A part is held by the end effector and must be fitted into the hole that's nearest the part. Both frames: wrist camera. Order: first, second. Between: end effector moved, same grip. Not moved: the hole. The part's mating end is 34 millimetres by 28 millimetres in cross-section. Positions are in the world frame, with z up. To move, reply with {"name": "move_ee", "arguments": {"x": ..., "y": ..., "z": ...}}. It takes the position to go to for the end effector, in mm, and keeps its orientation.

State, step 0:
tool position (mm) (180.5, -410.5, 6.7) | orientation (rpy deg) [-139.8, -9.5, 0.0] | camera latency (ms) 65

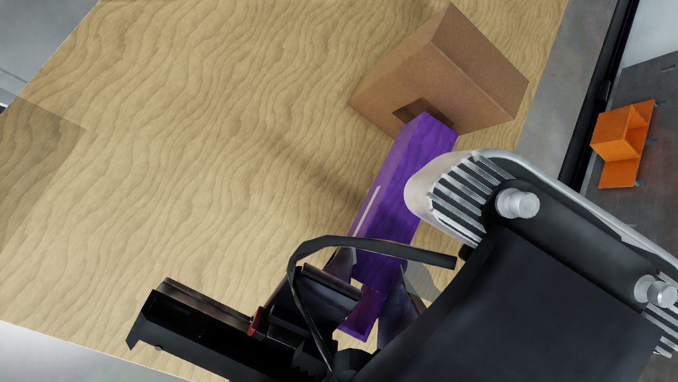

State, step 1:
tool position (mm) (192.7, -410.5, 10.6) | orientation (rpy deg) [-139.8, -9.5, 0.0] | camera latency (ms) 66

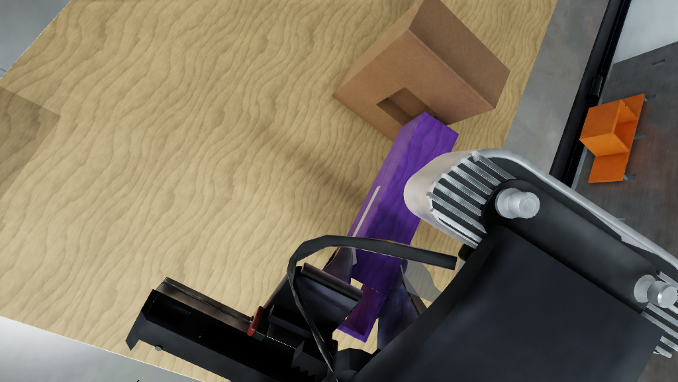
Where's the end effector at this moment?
(192.7, -410.5, 10.6)
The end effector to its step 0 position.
{"name": "move_ee", "arguments": {"x": 180.5, "y": -410.5, "z": 6.7}}
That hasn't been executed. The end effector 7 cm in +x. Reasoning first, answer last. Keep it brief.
Now at (192.7, -410.5, 10.6)
Move by (70.0, 0.0, 0.0)
x: 192.7 + 70.0 = 262.7
y: -410.5 + 0.0 = -410.5
z: 10.6 + 0.0 = 10.6
Answer: {"name": "move_ee", "arguments": {"x": 262.7, "y": -410.5, "z": 10.6}}
